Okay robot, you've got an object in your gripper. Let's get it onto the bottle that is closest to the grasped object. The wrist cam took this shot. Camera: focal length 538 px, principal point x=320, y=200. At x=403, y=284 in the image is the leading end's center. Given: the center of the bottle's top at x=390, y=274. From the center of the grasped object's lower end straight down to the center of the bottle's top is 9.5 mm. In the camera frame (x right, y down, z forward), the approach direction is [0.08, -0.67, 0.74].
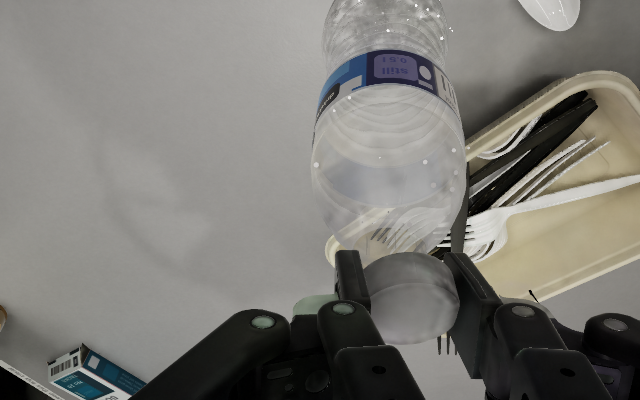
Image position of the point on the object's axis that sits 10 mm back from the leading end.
x=408, y=311
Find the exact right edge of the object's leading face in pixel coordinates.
x=452, y=279
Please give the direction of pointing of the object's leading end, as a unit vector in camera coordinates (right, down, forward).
[-0.02, -0.66, 0.75]
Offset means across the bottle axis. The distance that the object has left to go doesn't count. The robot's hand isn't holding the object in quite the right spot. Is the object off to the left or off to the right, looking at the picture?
It's off to the right.
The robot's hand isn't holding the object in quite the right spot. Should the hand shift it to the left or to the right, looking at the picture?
It should shift it to the left.
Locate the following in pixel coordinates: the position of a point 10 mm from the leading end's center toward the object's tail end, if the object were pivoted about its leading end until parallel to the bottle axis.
x=404, y=311
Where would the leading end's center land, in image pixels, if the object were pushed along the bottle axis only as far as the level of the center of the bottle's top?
x=402, y=260
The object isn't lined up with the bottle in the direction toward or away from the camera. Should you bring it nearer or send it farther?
Farther
